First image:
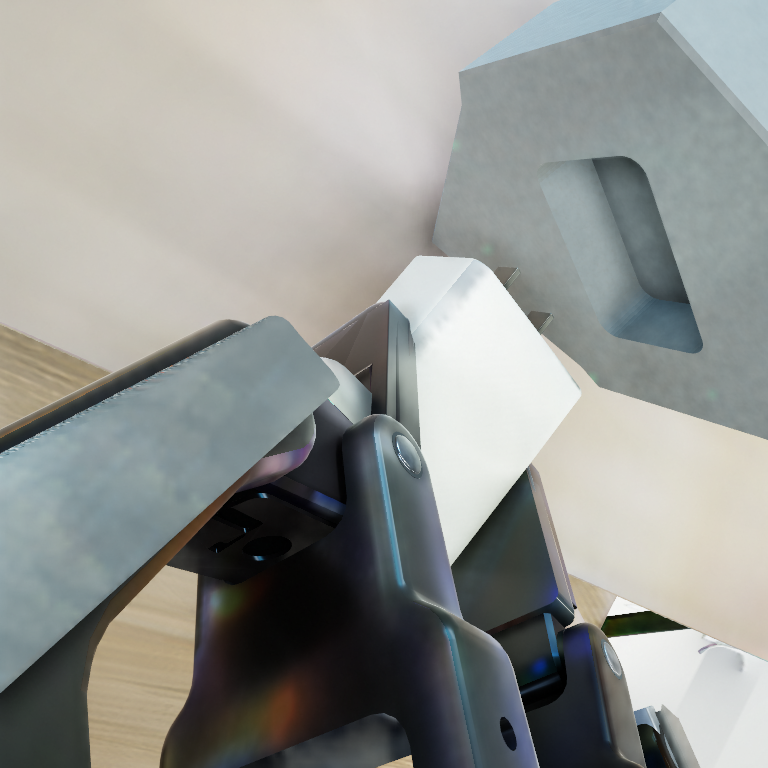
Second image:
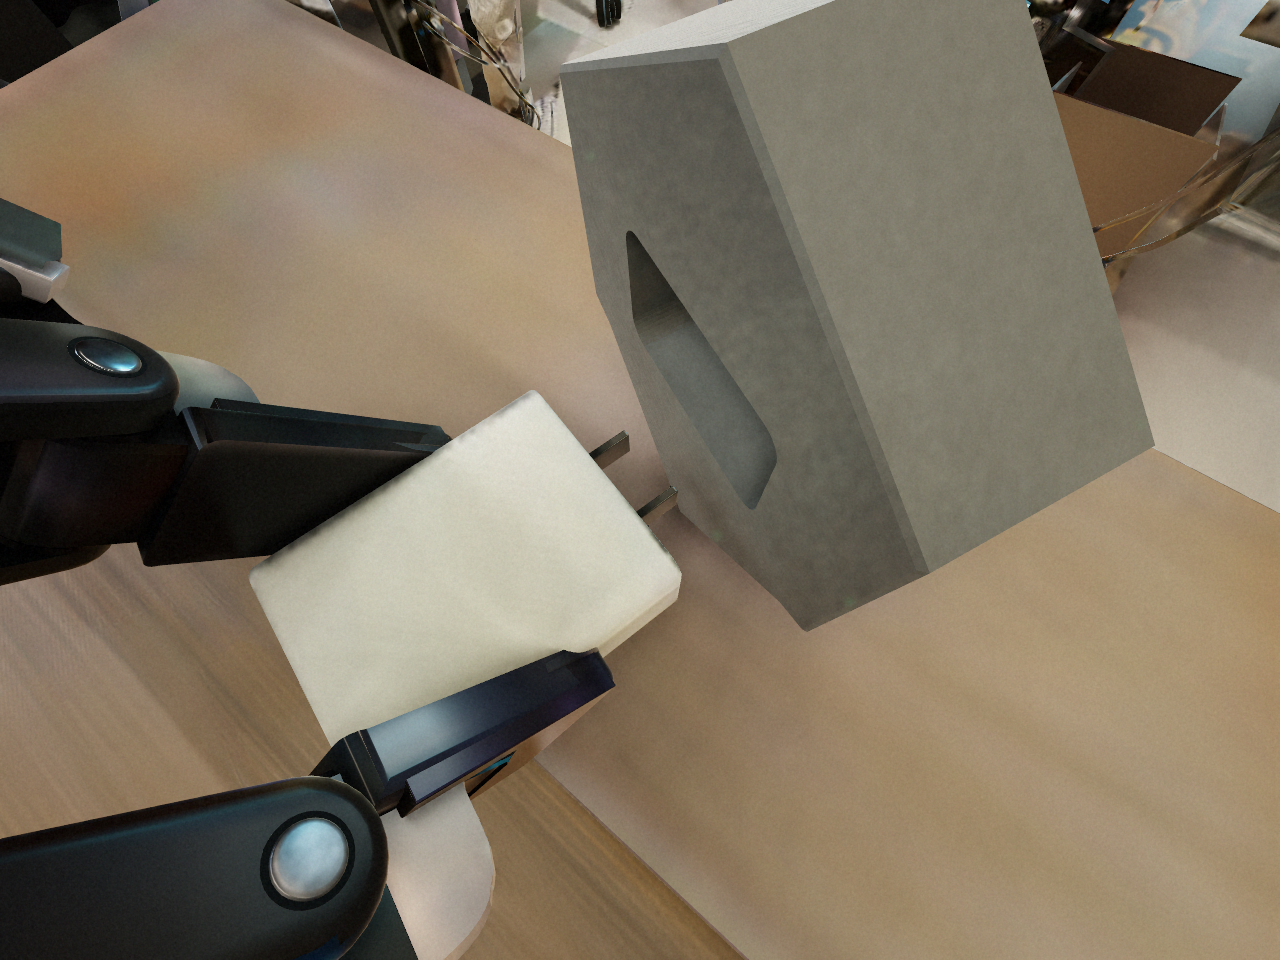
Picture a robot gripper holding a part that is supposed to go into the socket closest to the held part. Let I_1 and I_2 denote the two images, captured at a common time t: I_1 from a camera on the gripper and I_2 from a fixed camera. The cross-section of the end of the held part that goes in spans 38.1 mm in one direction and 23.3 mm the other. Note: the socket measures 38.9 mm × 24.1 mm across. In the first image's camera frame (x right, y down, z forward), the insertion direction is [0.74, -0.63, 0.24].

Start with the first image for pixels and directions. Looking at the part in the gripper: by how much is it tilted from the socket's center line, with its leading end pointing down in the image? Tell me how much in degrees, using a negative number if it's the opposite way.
-10
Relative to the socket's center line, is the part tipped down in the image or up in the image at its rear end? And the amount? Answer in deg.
10 deg down
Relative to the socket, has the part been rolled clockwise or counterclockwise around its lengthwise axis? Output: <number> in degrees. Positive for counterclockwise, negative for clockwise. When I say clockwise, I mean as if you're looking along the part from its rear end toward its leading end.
1
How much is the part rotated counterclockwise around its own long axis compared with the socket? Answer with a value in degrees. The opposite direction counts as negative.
1
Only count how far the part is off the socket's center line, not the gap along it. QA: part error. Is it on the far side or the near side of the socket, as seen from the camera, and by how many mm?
Far side, 16.3 mm
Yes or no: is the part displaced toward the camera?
No
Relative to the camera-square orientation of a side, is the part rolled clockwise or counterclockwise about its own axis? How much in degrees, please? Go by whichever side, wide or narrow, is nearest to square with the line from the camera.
35 deg clockwise
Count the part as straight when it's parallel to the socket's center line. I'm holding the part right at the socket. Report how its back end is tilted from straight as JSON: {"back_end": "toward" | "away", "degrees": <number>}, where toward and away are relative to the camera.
{"back_end": "away", "degrees": 4}
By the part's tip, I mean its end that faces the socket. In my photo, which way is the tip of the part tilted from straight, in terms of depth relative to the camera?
Toward the camera
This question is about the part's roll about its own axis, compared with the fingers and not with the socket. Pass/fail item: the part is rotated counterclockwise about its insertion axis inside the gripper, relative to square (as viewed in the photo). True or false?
False
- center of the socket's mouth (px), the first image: [619, 259]
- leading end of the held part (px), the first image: [526, 291]
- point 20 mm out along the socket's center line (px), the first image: [540, 329]
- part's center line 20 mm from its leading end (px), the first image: [465, 369]
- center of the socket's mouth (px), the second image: [691, 376]
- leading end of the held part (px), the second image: [650, 466]
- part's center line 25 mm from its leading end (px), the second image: [525, 556]
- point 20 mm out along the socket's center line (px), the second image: [563, 436]
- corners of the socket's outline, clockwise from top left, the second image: [624, 218], [782, 450], [751, 517], [633, 328]
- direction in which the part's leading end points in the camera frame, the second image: [0.79, -0.57, 0.23]
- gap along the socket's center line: 0.0085 m
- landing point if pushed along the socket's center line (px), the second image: [695, 444]
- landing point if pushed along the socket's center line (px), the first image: [556, 265]
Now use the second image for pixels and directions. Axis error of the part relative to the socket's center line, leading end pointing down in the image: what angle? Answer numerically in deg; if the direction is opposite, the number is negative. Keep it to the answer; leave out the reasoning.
-9
